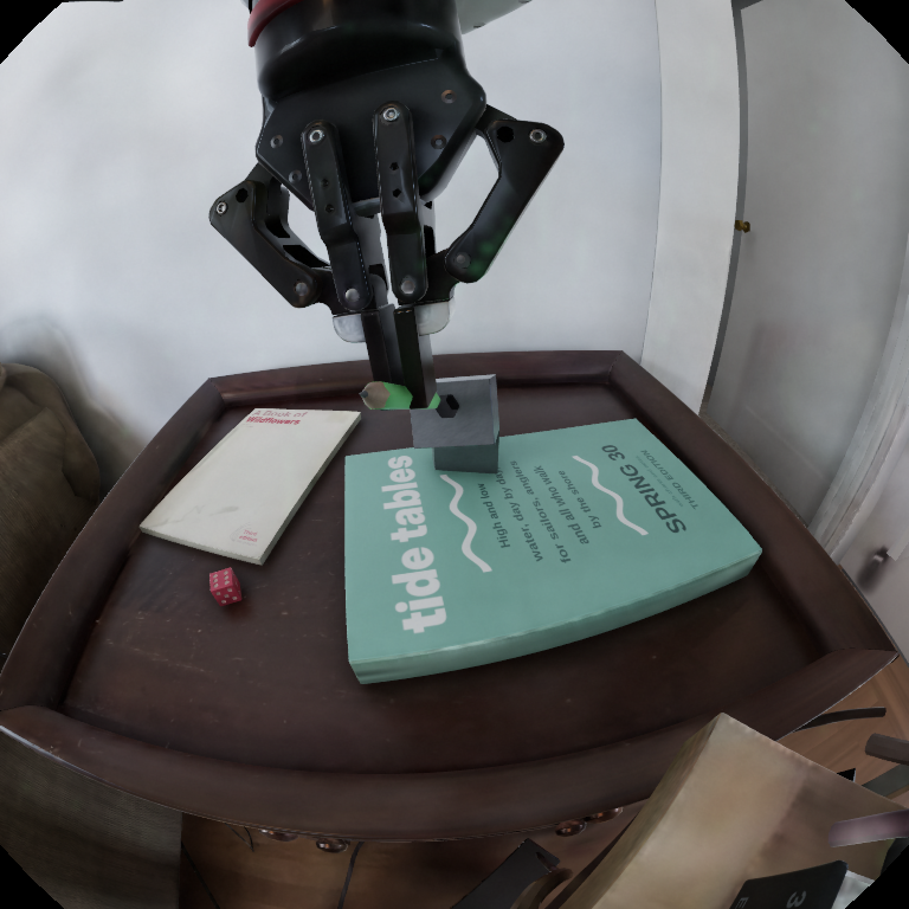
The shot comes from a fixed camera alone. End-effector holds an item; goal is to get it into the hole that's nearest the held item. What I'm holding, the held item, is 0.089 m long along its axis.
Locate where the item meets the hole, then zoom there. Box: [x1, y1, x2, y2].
[380, 350, 500, 470]
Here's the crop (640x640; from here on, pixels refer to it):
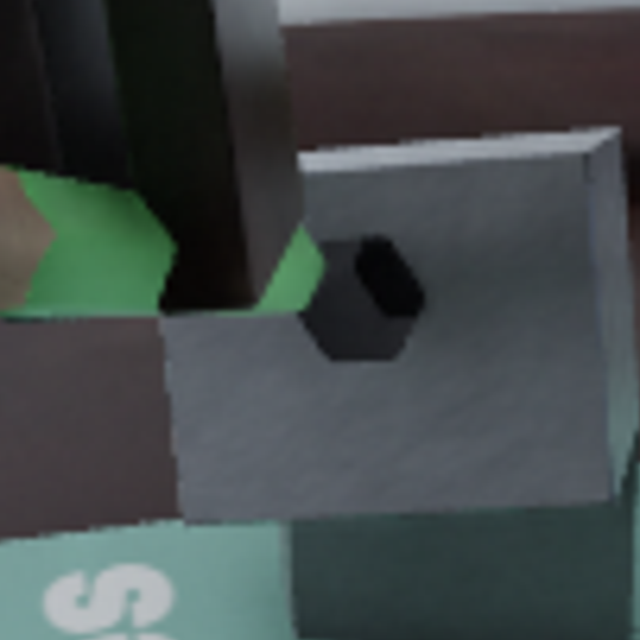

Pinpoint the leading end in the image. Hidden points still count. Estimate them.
(277, 268)

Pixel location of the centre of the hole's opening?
(358, 300)

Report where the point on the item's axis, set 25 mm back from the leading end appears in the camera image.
(208, 261)

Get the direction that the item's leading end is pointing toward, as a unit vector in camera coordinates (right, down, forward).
[0.16, -0.11, 0.98]

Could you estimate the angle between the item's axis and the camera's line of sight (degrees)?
12.5°

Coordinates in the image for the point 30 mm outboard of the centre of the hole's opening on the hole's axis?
(291, 346)

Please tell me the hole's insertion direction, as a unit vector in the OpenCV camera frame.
[0.16, -0.23, 0.96]

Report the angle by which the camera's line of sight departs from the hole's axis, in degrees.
12.3°

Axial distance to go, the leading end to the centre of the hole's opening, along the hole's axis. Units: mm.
Can't tell exactly when looking along the axis: roughly 0 to 14 mm. A look from the side would settle it.

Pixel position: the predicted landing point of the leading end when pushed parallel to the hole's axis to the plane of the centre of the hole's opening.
(289, 262)

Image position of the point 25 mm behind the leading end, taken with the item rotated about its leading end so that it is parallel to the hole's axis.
(209, 302)

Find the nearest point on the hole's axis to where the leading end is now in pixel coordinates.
(347, 307)

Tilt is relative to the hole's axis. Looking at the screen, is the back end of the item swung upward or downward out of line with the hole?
upward

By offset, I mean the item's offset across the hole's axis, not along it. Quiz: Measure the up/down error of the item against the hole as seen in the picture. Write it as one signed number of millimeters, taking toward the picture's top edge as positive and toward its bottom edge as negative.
+3.4 mm

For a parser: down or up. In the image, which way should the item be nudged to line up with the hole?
down

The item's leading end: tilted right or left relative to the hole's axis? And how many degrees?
Right, 0.3°

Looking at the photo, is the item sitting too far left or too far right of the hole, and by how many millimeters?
Too far left, 6.4 mm
